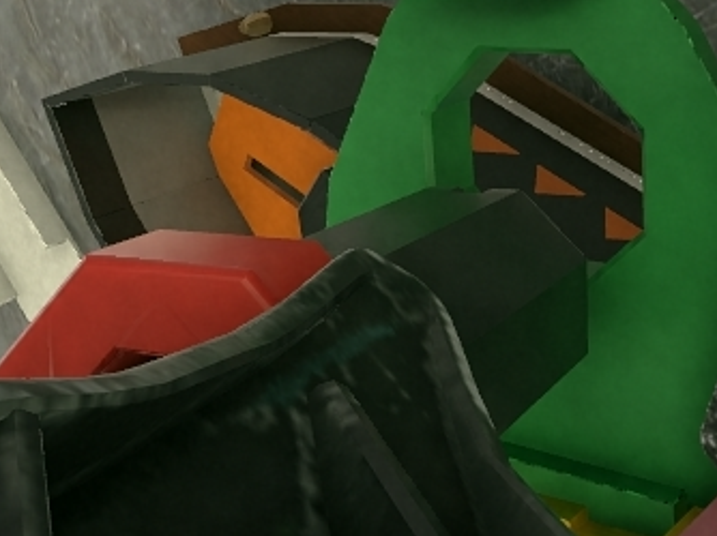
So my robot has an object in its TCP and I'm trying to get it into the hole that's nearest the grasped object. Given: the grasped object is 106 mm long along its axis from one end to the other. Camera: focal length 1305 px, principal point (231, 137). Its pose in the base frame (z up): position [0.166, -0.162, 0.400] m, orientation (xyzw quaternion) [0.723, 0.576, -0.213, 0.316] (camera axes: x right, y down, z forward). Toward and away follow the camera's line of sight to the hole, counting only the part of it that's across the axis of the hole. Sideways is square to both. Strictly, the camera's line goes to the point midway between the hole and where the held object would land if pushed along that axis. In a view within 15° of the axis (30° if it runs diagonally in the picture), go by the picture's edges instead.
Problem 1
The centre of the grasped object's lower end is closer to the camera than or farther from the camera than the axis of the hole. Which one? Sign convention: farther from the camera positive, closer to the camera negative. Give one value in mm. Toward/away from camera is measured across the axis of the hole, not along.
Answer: 12.9

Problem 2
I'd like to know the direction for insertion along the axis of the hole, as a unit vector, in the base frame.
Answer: [0.00, 0.00, -1.00]

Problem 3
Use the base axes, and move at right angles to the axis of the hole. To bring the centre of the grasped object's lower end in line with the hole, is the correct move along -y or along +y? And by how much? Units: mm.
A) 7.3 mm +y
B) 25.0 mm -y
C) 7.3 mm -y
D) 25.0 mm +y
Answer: A

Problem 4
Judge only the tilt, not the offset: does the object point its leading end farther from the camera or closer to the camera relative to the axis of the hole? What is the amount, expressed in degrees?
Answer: Farther, 13 degrees

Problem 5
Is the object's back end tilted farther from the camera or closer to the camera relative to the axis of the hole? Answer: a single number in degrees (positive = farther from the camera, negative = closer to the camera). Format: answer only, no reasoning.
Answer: -13

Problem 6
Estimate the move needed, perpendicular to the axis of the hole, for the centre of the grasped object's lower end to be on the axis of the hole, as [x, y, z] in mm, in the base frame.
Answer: [-19.7, 7.3, 0.0]

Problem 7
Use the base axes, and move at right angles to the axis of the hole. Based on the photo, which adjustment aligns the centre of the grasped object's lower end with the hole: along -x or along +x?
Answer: -x

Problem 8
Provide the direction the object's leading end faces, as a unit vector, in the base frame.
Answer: [0.05, -0.22, -0.97]
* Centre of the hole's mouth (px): (528, 170)
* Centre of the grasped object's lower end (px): (484, 292)
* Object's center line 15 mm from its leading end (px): (455, 311)
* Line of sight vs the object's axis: 25 degrees
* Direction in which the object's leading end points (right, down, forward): [0.52, -0.13, 0.85]
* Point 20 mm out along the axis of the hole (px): (471, 196)
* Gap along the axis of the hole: 12.7 mm
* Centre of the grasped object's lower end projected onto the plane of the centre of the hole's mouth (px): (519, 272)
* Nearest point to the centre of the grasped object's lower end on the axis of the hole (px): (493, 186)
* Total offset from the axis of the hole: 21.0 mm
